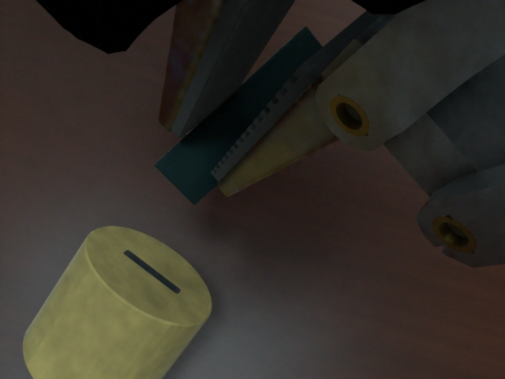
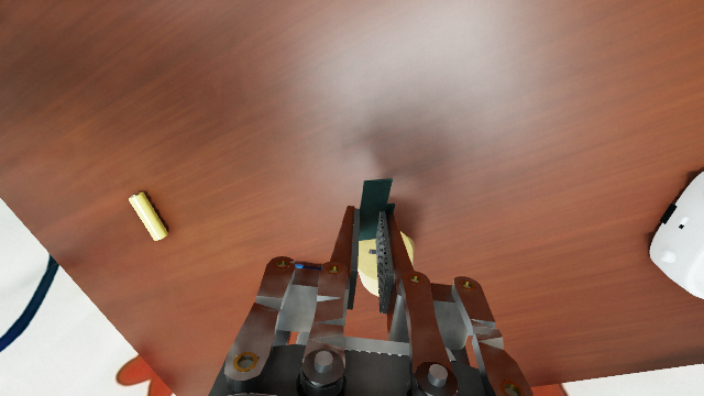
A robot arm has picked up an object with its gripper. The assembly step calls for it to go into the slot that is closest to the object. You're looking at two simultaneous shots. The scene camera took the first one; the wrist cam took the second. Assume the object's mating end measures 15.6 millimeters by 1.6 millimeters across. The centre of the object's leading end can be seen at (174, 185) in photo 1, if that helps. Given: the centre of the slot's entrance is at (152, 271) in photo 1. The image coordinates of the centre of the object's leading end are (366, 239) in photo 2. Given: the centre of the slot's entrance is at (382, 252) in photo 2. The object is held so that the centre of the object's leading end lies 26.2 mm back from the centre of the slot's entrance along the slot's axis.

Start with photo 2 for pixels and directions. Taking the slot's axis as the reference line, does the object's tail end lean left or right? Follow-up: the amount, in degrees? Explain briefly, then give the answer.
Leading end at (366, 239)
50 mm back along its center line: (377, 184)
If it were straight, that would be at (356, 195)
The difference has a component of 23.3 px right
At about 1.92 px/mm, that's 23.3 / 1.92 = 12.1 mm
Its tail end leans asin(12.1 / 50) = 14° that way, so its leading end points left
So: 14° right
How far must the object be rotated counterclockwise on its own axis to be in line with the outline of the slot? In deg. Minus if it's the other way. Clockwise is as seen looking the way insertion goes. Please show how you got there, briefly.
Across its leading end, its midline runs from (354, 240) to (378, 237)
Matched to the slot, that would run from (354, 237) to (378, 241)
So it's rolled about 18° counterclockwise
So: -18
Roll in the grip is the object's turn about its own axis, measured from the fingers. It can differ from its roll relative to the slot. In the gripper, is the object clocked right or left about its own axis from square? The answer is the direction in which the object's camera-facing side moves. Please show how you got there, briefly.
Across its leading end, its midline runs from (354, 240) to (378, 237)
Square in the fingers, that would run from (354, 238) to (379, 240)
So it's rolled about 16° right
So: right
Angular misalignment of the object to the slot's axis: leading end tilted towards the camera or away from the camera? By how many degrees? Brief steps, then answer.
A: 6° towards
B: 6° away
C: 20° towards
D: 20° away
Leading end at (366, 239)
50 mm back along its center line: (377, 184)
If it were straight, that would be at (356, 195)
The difference has a component of 7.9 px away from the camera
At about 1.56 px/mm, that's 7.9 / 1.56 = 5.1 mm
Its tail end leans asin(5.1 / 50) = 6° that way, so its leading end points towards the camera
So: A
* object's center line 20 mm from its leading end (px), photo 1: (229, 135)
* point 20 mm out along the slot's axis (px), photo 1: (189, 218)
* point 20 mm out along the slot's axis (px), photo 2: (380, 239)
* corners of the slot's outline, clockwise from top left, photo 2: (370, 249), (395, 250), (394, 254), (370, 253)
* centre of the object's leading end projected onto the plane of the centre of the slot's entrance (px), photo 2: (371, 256)
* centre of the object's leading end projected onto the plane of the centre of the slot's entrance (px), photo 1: (124, 258)
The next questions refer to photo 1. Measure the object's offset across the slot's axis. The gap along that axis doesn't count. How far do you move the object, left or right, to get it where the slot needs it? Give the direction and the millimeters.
8.5 mm right
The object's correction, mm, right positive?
8.5 mm
